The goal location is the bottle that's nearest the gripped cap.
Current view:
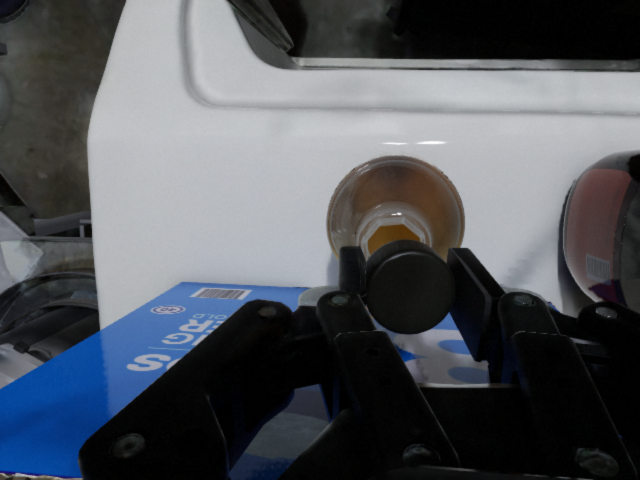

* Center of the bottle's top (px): (394, 252)
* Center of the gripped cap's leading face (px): (403, 281)
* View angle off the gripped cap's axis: 20 deg
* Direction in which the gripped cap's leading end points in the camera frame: [-0.01, -0.21, 0.98]
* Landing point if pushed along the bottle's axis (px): (403, 274)
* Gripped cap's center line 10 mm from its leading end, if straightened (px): (404, 289)
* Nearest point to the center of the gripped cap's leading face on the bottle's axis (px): (393, 258)
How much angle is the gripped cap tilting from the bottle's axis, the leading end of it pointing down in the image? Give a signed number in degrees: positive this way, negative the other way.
-2
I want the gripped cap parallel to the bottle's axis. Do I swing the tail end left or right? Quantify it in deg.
Left, 9 deg
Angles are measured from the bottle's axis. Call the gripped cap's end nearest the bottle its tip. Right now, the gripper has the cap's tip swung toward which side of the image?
Left
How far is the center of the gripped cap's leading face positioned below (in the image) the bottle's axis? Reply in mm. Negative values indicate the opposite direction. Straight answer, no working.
8.0
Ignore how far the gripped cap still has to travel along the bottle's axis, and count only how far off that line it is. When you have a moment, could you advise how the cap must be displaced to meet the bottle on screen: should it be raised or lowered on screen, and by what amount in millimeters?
Raised, 8.0 mm
